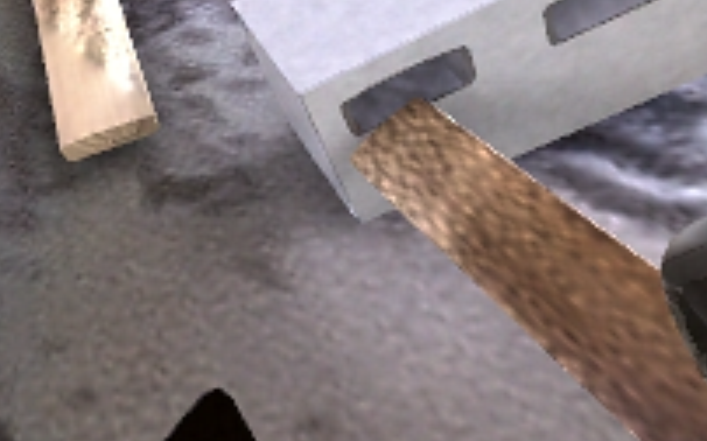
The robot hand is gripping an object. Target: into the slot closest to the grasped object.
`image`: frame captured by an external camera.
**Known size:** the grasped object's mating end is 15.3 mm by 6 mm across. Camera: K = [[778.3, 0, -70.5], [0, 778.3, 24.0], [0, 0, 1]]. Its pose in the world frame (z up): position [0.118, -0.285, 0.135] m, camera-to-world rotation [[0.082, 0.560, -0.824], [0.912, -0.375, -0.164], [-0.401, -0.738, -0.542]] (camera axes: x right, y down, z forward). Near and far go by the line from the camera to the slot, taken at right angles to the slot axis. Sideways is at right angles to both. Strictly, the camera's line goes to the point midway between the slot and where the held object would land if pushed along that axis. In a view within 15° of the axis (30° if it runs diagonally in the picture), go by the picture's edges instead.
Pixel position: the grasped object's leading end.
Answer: [389, 134]
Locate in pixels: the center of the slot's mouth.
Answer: [407, 91]
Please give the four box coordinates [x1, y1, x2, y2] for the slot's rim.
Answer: [349, 53, 466, 129]
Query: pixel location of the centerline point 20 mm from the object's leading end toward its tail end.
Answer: [485, 214]
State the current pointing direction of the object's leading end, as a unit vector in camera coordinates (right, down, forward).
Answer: [-0.16, -0.44, 0.88]
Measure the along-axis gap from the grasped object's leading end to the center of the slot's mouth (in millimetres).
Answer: 2
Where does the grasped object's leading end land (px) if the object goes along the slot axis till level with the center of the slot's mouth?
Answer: [384, 127]
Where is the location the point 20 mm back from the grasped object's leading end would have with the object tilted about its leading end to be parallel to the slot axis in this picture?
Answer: [469, 228]
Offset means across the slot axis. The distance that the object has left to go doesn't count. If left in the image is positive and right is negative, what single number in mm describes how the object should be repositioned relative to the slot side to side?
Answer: -6 mm
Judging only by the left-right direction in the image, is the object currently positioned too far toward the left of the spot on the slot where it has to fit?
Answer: Yes
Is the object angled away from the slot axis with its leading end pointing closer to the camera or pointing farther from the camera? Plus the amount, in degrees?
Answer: 2.0° farther
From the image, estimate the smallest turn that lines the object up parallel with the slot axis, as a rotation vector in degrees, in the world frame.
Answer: [0, 5, -7]
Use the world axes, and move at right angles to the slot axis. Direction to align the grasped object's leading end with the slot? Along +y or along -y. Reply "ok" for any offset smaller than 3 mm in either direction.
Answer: +y
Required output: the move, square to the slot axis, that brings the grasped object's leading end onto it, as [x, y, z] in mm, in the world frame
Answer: [0.0, 4.3, 6.5]
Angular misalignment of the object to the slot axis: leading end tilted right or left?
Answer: Left
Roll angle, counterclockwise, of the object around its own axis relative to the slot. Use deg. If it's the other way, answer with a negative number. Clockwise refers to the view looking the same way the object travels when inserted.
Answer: 17.5
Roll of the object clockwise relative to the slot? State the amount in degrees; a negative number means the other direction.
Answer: -17.5
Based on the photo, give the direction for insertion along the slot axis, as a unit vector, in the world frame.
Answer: [-1.00, 0.00, 0.00]
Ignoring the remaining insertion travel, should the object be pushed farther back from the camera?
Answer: No.
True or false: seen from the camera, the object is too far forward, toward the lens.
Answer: False
